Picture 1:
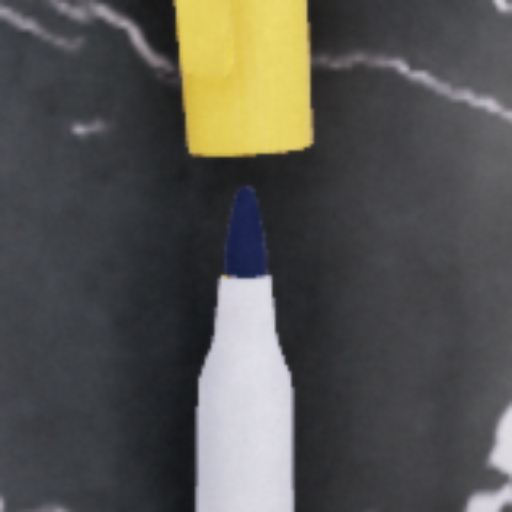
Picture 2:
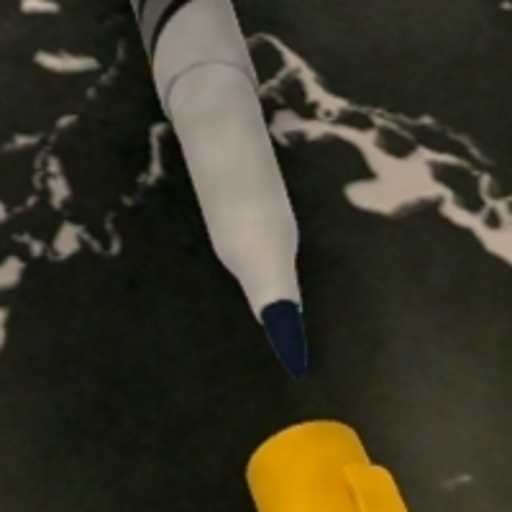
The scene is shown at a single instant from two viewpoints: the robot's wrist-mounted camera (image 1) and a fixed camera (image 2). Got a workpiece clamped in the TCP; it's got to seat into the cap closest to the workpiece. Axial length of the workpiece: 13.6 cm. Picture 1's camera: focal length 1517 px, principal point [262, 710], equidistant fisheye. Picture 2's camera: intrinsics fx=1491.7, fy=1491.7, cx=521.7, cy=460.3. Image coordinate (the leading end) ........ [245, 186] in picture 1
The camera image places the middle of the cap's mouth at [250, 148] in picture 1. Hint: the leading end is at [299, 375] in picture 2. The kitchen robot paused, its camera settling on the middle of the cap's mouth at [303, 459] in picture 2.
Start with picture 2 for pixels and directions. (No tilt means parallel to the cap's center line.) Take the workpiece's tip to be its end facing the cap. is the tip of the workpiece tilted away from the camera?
yes

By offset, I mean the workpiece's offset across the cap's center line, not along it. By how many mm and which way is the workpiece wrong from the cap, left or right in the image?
2.6 mm right

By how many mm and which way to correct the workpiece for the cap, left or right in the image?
2.6 mm left

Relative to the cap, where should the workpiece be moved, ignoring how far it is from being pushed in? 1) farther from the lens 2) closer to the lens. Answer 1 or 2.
1

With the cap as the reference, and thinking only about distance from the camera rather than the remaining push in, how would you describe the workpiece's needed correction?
Further from the camera

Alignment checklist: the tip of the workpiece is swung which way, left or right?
left

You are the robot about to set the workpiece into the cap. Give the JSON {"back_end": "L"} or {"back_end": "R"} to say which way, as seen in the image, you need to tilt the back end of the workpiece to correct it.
{"back_end": "L"}
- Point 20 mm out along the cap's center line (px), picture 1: [264, 365]
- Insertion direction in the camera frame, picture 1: [-0.06, -0.89, -0.45]
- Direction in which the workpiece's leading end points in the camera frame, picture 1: [0.01, -0.91, -0.41]
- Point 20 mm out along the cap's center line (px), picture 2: [241, 308]
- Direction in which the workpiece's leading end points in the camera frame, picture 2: [0.32, 0.79, -0.52]
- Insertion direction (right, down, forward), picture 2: [0.39, 0.75, -0.54]
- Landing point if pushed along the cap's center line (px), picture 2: [307, 394]
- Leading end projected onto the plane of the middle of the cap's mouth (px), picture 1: [243, 159]
